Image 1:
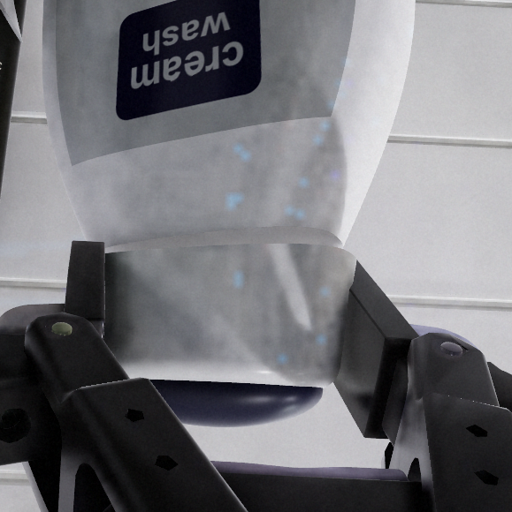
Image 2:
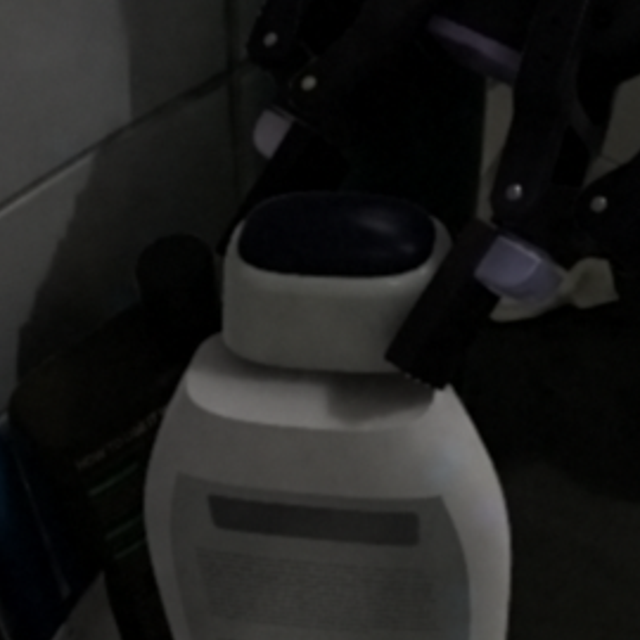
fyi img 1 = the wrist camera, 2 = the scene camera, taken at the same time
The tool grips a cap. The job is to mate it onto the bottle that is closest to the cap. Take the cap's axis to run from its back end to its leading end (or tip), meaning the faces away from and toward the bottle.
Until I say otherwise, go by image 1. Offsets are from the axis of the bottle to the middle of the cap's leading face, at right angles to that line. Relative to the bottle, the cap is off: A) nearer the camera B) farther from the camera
A

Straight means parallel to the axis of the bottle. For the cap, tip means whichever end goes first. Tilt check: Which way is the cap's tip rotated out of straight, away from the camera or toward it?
The tip is rotated 5° toward the camera.

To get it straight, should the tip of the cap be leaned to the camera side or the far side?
Lean it 5° to the far side.

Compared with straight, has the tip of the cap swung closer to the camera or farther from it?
closer
